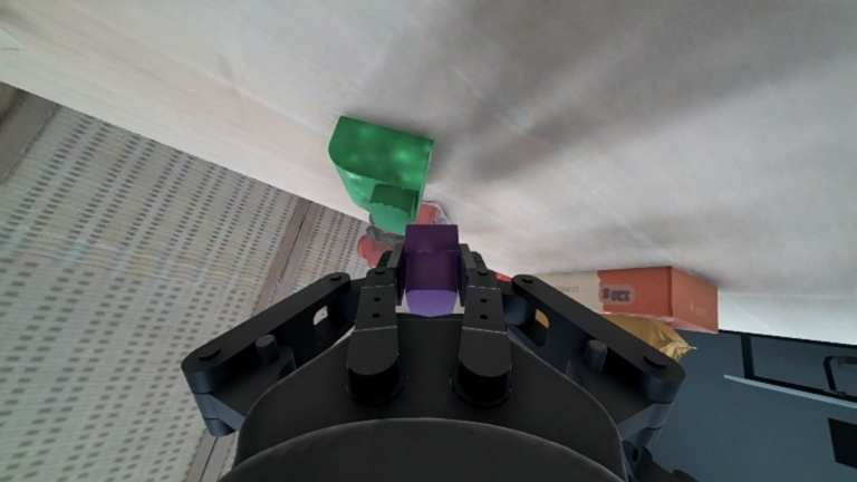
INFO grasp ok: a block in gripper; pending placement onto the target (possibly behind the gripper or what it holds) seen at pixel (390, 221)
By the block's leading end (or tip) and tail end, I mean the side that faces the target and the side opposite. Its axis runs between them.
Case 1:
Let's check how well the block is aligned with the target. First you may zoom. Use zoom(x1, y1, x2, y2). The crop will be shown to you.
zoom(320, 170, 550, 400)
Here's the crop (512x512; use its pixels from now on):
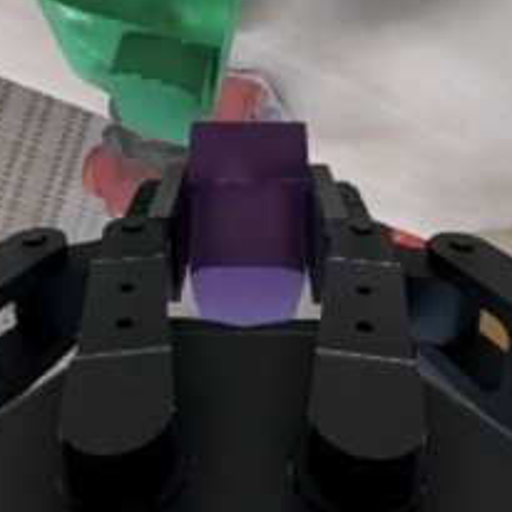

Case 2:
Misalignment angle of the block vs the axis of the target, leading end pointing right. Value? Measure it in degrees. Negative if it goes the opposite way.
-10

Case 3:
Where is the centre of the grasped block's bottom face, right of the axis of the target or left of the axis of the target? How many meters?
0.0326 m right

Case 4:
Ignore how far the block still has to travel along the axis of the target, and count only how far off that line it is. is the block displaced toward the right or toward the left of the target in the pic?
toward the right

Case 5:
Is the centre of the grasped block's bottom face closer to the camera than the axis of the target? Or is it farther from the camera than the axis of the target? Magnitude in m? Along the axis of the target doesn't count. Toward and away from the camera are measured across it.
Unclear from this view: probably between 0.0090 m closer and 0.0020 m farther. A closer look or another angle would help.

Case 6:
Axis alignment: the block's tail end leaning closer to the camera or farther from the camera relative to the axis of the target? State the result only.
closer

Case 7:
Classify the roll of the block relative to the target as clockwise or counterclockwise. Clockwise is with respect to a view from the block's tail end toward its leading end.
counterclockwise

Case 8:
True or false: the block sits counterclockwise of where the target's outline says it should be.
True.
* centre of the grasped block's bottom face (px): (248, 178)
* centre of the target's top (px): (157, 115)
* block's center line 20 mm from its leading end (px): (247, 239)
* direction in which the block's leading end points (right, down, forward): [0.01, -0.86, 0.51]
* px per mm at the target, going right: 3.2
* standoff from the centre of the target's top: 0.0141 m
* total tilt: 19 degrees
